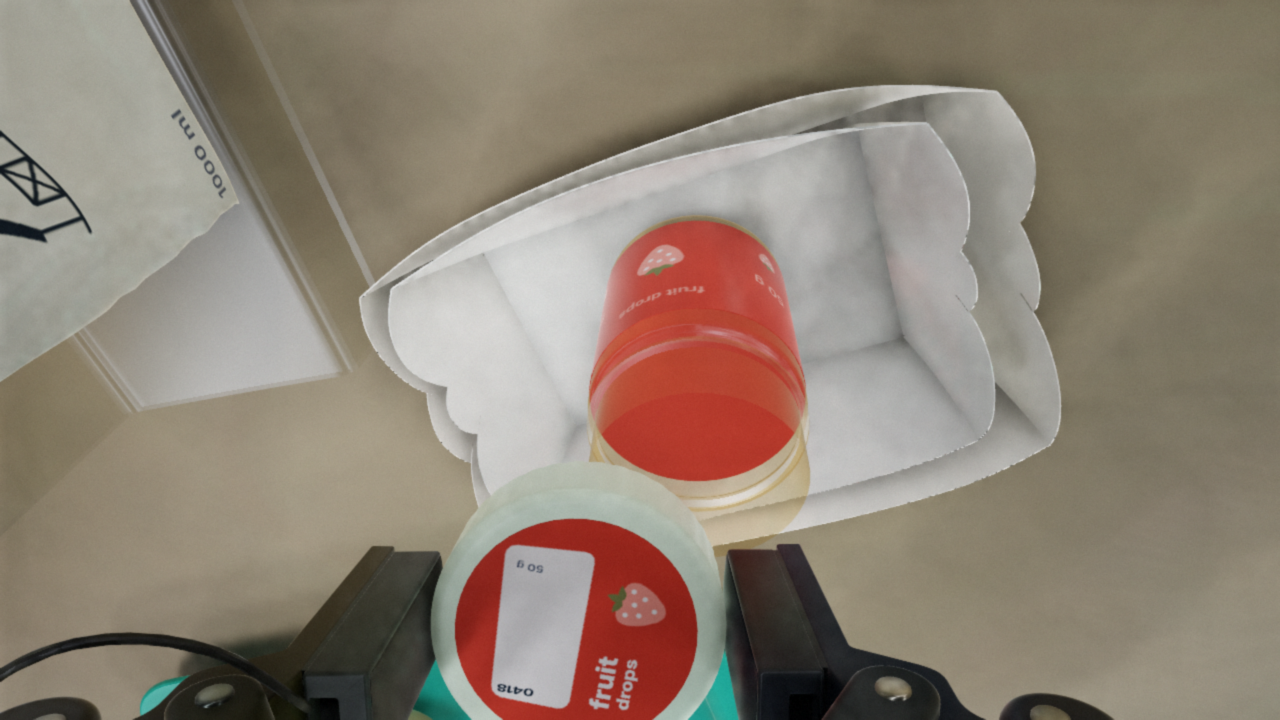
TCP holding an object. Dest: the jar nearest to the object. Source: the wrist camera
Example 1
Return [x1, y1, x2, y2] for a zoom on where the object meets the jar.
[270, 40, 950, 720]
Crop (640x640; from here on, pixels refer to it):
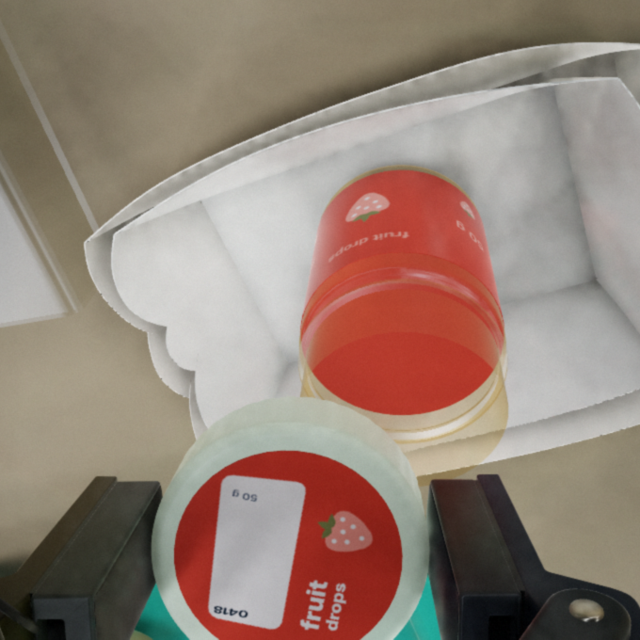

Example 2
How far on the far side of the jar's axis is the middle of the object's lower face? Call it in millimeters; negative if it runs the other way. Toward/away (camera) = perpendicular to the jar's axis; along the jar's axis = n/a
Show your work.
Leading end at [296, 517], jar at [402, 416]
Gap along the axis ≈ 18.0 mm
Pushed straight on, it lands at [303, 457]
Its miss has a component of 46.2 px farther from the camera
Scale that way ≈ 3.12 px/mm
Offset = 46.2 / 3.12 = 14.8 mm
Answer: 14.8

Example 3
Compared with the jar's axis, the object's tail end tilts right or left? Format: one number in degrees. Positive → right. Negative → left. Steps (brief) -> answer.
Leading end at [296, 517]
10 mm back along its center line: [292, 540]
If it were straight, that would be at [291, 556]
The difference has a component of 1.1 px right
At about 4.86 px/mm, that's 1.1 / 4.86 = 0.2 mm
Its tail end leans asin(0.2 / 10) = 1° that way, so its leading end points left
Answer: 1

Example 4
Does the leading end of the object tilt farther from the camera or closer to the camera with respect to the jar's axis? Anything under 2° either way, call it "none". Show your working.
If it were straight, the object would be seen about 51° from end-on
It's seen about 27° from end-on
Its tail end leans 51 - 27 = 24° closer to the camera, so its leading end points farther from the camera
Answer: Farther

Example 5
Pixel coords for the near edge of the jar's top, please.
[411, 331]

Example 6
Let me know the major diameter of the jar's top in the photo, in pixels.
210

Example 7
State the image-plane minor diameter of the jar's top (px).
155

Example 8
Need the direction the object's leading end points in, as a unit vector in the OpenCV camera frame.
[0.00, -0.17, 0.98]
